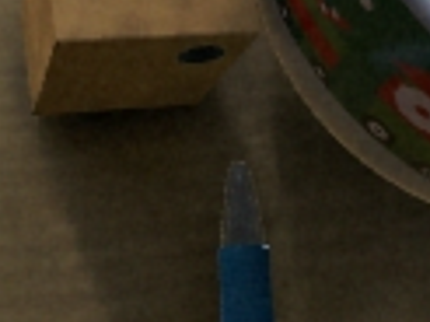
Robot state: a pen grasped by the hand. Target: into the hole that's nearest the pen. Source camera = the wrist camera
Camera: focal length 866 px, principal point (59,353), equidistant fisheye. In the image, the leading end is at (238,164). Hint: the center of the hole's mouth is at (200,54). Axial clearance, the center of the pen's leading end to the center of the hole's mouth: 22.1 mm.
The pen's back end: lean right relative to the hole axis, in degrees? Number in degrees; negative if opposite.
-5

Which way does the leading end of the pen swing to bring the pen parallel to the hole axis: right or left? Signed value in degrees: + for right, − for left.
-5

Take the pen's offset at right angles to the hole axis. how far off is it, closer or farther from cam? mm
farther, 5.2 mm

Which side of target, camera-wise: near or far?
Far.
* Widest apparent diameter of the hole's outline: 49 px
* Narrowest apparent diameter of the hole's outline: 16 px
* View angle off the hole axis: 71°
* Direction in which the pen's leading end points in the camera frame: [-0.02, -1.00, 0.03]
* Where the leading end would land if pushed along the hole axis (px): (221,60)
